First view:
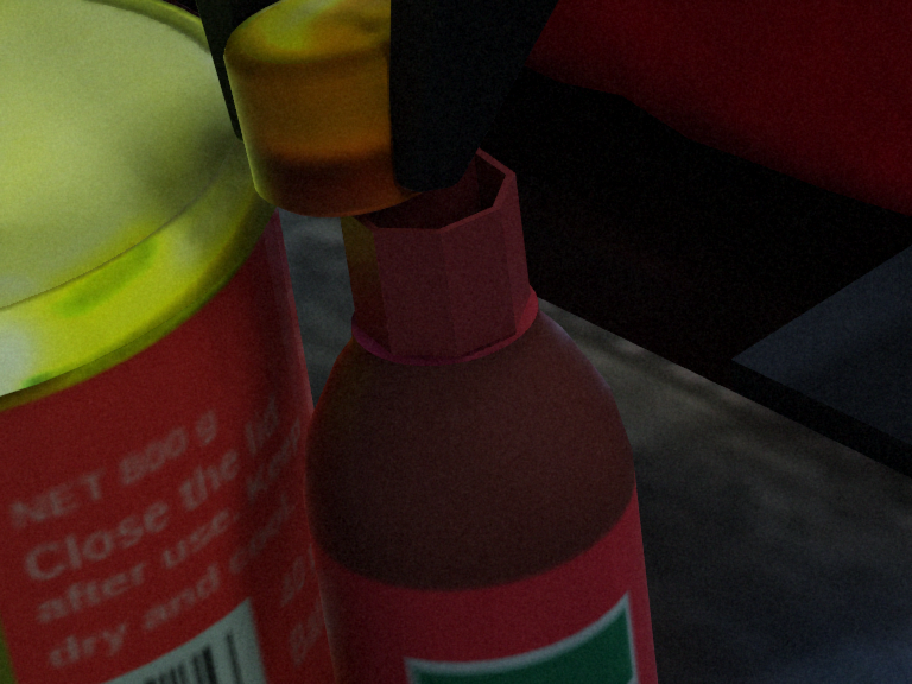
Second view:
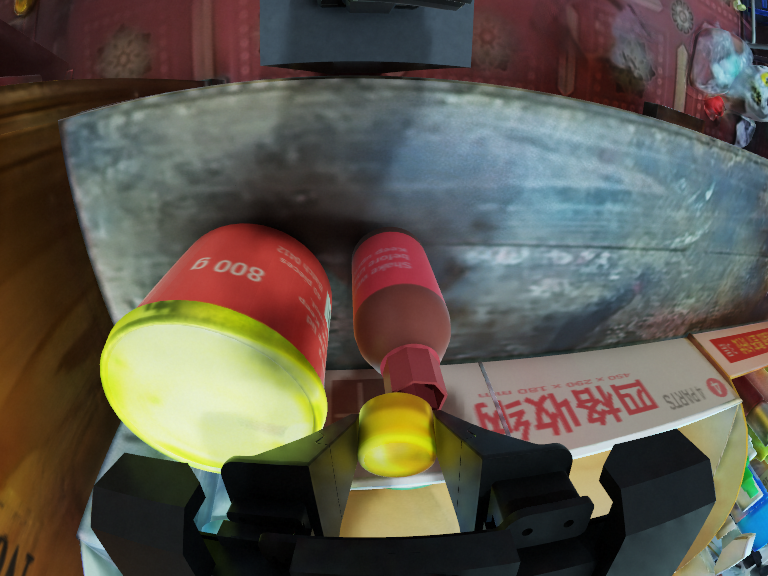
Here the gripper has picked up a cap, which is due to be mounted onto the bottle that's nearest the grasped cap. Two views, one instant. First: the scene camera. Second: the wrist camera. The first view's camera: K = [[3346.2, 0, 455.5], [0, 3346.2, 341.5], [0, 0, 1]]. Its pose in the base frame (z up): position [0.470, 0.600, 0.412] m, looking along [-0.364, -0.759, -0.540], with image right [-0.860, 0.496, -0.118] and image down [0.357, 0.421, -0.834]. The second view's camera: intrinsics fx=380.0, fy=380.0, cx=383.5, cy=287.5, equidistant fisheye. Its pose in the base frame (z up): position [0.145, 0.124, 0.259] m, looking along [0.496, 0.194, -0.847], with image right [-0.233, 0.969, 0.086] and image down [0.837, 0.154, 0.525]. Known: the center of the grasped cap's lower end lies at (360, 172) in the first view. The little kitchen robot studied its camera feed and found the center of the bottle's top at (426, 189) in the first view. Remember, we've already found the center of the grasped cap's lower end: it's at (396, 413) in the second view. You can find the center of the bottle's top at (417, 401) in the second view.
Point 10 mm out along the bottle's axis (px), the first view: (419, 135)
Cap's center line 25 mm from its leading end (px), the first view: (328, 32)
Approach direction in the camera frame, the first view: [0.12, 0.83, 0.54]
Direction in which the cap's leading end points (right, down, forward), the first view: [0.19, 0.86, 0.48]
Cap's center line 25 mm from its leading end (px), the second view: (397, 458)
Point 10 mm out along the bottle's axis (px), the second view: (420, 417)
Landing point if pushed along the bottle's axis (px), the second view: (395, 409)
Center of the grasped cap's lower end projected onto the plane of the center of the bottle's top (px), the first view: (362, 183)

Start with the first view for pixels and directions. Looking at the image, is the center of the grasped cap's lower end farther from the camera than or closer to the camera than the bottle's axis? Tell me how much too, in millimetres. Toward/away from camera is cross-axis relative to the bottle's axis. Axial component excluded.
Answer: Farther, 4.8 mm

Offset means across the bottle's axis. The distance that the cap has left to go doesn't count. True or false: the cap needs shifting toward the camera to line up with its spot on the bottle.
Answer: True

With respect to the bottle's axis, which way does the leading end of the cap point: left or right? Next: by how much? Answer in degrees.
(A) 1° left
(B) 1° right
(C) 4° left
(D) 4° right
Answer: D

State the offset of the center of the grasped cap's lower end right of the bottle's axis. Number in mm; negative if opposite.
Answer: -10.2

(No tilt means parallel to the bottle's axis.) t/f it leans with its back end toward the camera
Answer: false

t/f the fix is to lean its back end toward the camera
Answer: true
